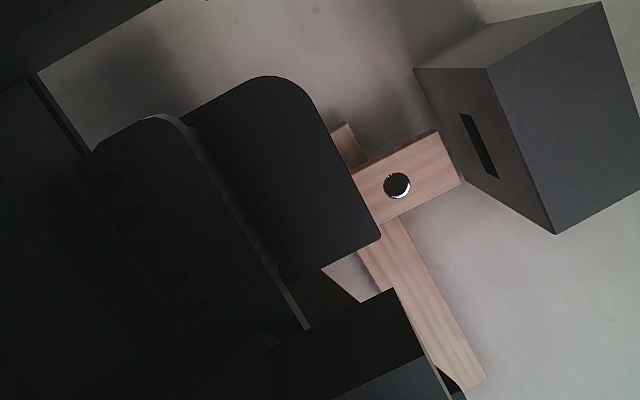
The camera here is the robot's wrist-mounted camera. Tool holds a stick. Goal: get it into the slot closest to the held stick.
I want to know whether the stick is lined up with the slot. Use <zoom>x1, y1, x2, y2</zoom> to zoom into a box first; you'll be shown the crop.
<zoom>320, 40, 560, 280</zoom>
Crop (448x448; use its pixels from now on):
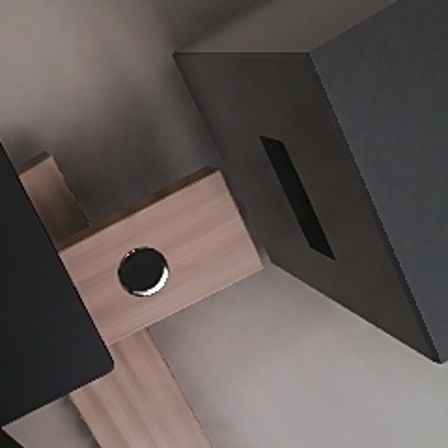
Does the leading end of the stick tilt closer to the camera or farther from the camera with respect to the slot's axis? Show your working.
If it were straight, the stick would be seen about 78° from end-on
It's seen about 79° from end-on
Its tail end leans 79 - 78 = 1° farther from the camera, so its leading end points closer to the camera
Answer: closer
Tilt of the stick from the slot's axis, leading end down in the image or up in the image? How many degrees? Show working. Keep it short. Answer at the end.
Leading end at (237, 215)
20 mm back along its center line: (122, 273)
If it were straight, that would be at (125, 279)
The difference has a component of 6.1 px up in the image
At about 6.29 px/mm, that's 6.1 / 6.29 = 1.0 mm
Its tail end leans asin(1.0 / 20) = 3° that way, so its leading end points down in the image
Answer: down, 3 degrees
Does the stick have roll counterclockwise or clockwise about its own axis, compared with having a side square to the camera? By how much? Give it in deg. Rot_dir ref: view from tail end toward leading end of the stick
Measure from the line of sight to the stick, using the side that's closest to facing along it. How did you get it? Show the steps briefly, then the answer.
Across its leading end, its midline runs from (214, 166) to (259, 263)
Square to the camera, that would run from (211, 166) to (262, 264)
So it's rolled about 16° clockwise
Answer: clockwise, 16 degrees
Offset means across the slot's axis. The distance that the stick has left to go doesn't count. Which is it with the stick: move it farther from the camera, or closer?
Move it closer to the camera, 12.8 mm.
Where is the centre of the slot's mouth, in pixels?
(297, 197)
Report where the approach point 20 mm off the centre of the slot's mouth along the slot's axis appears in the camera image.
(173, 268)
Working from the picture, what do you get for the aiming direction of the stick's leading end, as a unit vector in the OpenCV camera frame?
[0.89, -0.45, -0.10]
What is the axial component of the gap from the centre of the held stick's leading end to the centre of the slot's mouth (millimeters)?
5.6 mm
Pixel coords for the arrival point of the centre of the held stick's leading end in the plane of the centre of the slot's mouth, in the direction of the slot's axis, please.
(269, 197)
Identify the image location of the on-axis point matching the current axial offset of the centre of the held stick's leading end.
(262, 217)
